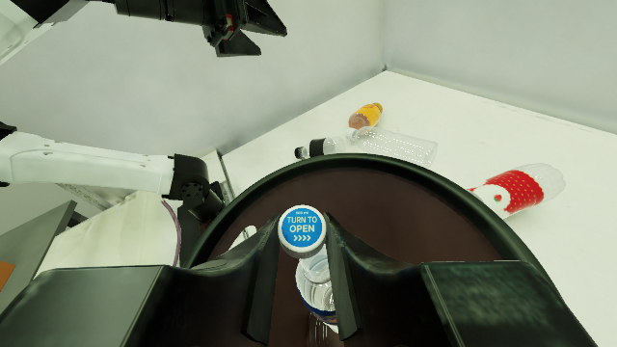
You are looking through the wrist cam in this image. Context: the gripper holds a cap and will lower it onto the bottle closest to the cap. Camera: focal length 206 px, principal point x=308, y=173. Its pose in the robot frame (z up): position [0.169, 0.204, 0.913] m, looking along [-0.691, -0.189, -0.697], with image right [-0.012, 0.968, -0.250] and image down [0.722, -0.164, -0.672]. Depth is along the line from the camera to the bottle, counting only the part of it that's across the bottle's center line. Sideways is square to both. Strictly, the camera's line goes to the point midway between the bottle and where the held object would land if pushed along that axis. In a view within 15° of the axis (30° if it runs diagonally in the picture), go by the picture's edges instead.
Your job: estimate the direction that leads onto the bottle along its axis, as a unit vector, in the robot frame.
[0.00, 0.00, -1.00]
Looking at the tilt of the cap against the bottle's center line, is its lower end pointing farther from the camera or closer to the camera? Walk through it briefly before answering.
Lower end at x=302, y=234
10 mm back along its center line: x=302, y=229
If it were straight, that would be at x=298, y=227
The difference has a component of 3.5 px closer to the camera
At about 1.35 px/mm, that's 3.5 / 1.35 = 2.6 mm
Its top leans asin(2.6 / 10) = 15° that way, so its lower end points farther from the camera
=> Farther
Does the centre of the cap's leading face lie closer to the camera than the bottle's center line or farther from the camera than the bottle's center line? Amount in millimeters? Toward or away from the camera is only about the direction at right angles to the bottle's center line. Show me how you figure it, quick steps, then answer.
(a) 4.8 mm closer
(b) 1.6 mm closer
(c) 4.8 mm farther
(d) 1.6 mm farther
Lower end at x=302, y=234, bottle at x=314, y=255
Gap along the axis ≈ 32.7 mm
Pushed straight on, it lands at x=313, y=254
Its miss has a component of 2.0 px farther from the camera
Scale that way ≈ 1.23 px/mm
Offset = 2.0 / 1.23 = 1.6 mm
=> d
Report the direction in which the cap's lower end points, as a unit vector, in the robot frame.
[-0.16, -0.25, -0.96]
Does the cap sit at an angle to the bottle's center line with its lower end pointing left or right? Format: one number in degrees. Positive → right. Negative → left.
-8
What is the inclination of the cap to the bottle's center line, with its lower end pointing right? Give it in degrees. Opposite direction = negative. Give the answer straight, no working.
-8
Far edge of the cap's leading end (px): x=292, y=215
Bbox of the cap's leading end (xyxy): [279, 213, 325, 259]
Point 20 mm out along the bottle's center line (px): x=308, y=244
